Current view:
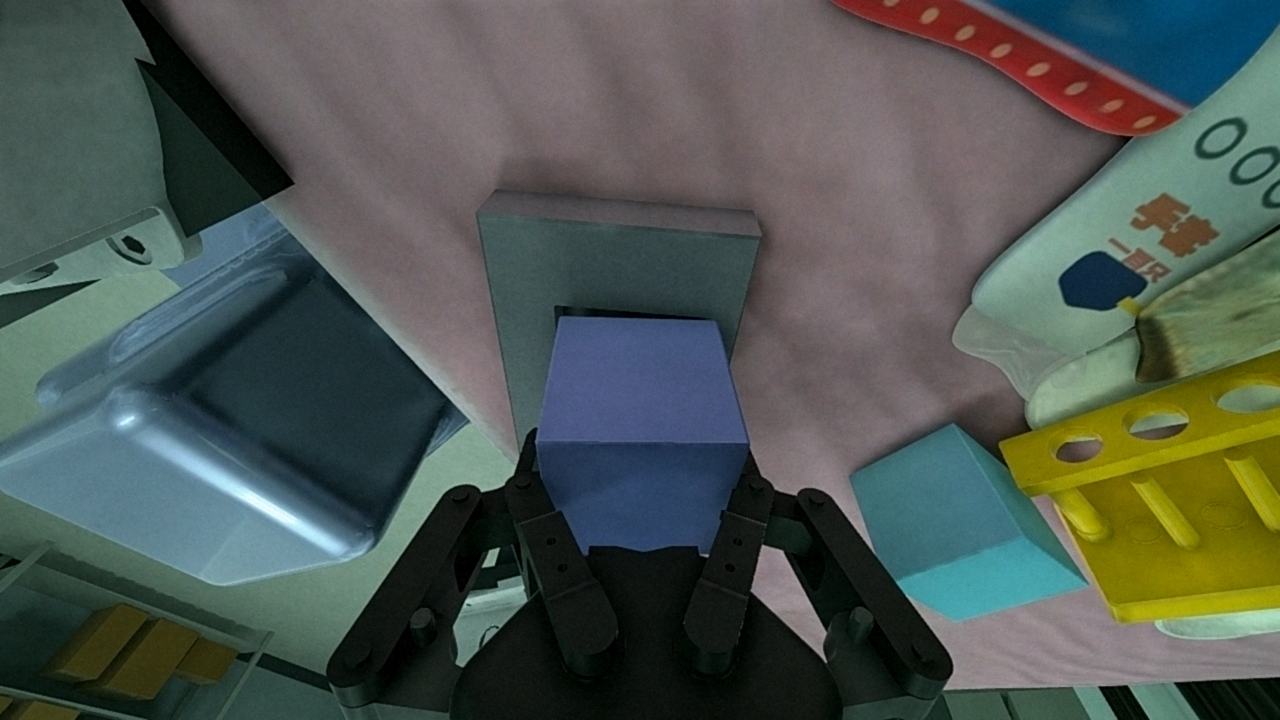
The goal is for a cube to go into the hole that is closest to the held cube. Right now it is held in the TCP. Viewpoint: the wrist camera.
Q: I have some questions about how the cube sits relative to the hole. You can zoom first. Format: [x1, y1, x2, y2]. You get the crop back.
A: [450, 210, 810, 570]
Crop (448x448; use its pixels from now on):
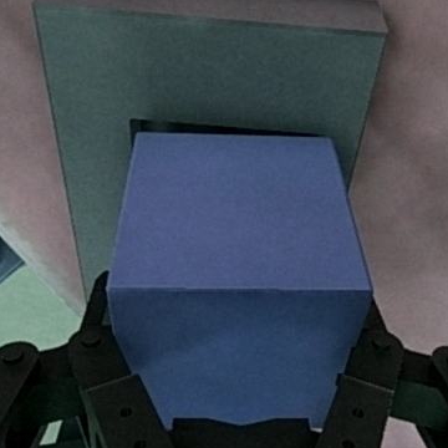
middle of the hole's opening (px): (222, 204)
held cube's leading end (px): (230, 210)
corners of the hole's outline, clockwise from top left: (129, 118), (326, 135), (298, 274), (139, 260)
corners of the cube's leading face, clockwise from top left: (136, 130), (333, 136), (305, 274), (146, 272)
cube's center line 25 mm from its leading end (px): (231, 260)
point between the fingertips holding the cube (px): (231, 282)
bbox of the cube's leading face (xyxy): [136, 130, 333, 274]
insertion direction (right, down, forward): [0.06, -0.64, 0.76]
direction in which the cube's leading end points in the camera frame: [-0.03, -0.64, 0.76]
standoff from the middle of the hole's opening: 3.5 mm
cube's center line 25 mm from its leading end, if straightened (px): (225, 259)
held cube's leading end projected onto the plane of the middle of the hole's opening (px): (231, 204)
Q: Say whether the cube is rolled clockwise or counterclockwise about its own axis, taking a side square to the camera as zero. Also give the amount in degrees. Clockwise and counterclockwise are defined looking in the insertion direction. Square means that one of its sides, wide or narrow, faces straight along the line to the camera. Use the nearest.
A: clockwise, 3.7 degrees
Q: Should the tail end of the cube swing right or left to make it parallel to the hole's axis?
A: left
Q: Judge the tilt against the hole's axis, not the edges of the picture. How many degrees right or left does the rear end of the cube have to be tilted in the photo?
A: 4.9° left.
